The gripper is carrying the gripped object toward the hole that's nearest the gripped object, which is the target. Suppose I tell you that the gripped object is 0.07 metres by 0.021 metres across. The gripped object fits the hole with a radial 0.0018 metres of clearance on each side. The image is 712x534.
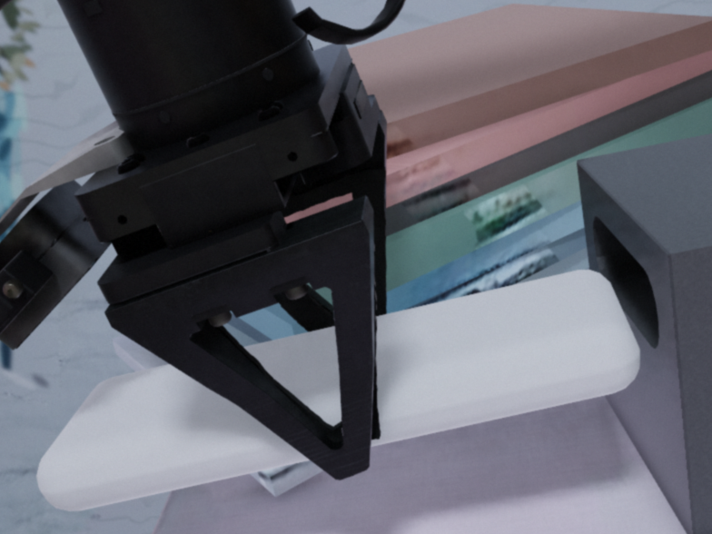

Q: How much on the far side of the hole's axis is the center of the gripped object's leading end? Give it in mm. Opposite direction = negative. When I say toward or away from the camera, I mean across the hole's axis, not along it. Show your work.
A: Leading end at (626, 320), hole at (623, 278)
Gap along the axis ≈ 3.2 mm
Pushed straight in, it lands at (636, 318)
Its miss has a component of 5.7 px towards the camera
Scale that way ≈ 0.71 px/mm
Offset = 5.7 / 0.71 = 8.0 mm
Answer: -8.0
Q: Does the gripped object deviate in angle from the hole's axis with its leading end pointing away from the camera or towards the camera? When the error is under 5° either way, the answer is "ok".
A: Towards
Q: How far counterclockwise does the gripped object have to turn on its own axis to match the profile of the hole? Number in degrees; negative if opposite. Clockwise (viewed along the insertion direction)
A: -3
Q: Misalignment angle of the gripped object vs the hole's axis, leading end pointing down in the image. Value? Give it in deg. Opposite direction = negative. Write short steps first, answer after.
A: Leading end at (626, 320)
50 mm back along its center line: (466, 356)
If it were straight, that would be at (465, 353)
The difference has a component of 3.7 px down in the image
At about 3.28 px/mm, that's 3.7 / 3.28 = 1.1 mm
Its tail end leans asin(1.1 / 50) = 1° that way, so its leading end points up in the image
Answer: -1
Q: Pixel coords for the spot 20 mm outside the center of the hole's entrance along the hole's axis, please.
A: (560, 291)
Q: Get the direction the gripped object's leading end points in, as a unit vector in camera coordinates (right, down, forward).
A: [0.97, -0.22, -0.08]
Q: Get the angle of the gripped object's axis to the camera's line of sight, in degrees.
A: 86
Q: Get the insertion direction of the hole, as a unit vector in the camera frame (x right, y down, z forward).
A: [0.98, -0.20, 0.05]
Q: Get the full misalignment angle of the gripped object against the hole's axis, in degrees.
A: 8
